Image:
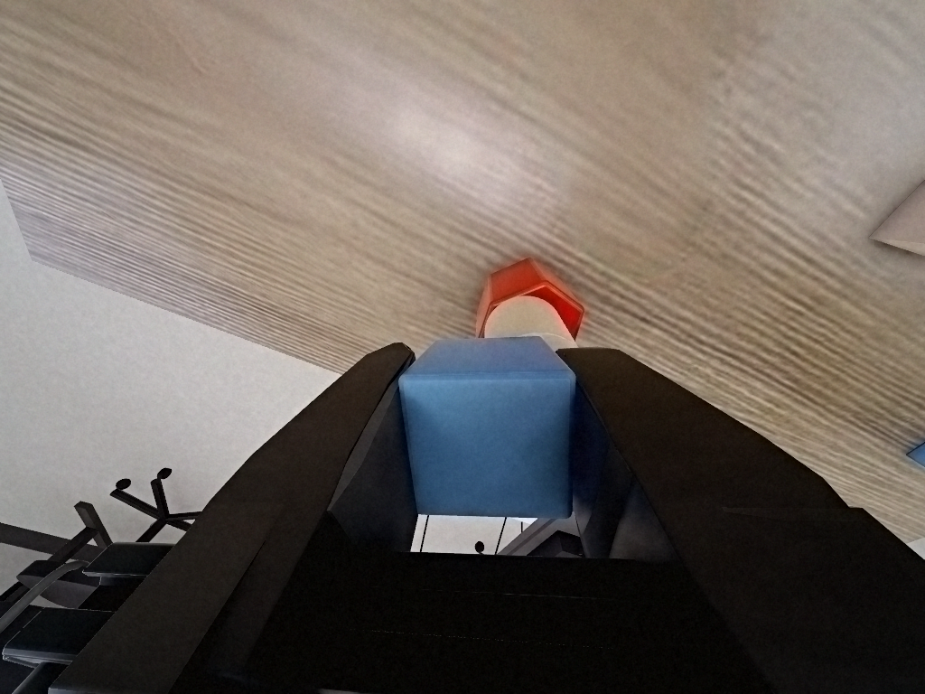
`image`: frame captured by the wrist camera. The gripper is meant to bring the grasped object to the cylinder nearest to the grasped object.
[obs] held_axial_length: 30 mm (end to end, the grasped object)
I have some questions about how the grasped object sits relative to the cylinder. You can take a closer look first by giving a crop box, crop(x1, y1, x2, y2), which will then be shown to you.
crop(330, 240, 660, 570)
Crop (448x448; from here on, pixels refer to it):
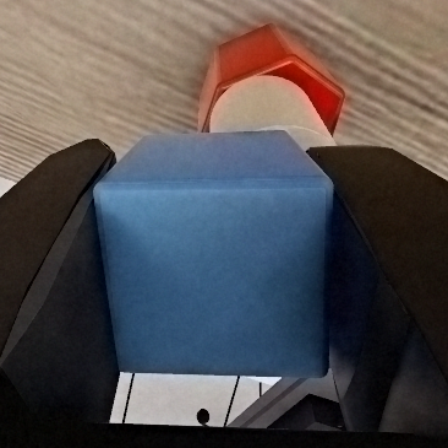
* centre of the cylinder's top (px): x=277, y=186
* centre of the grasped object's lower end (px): x=215, y=199
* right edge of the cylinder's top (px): x=349, y=177
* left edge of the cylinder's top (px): x=210, y=195
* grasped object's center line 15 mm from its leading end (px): x=215, y=233
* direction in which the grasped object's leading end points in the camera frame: [0.10, -0.23, 0.97]
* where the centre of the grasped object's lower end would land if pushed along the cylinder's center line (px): x=215, y=186
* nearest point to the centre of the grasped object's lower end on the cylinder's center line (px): x=281, y=199
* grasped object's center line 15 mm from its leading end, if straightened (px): x=217, y=254
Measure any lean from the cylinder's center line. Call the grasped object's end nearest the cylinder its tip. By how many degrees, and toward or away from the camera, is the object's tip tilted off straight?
17 degrees, away from the camera.
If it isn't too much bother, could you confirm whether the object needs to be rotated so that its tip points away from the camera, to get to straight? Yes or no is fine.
No
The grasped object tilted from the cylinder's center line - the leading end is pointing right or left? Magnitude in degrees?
1 degree left
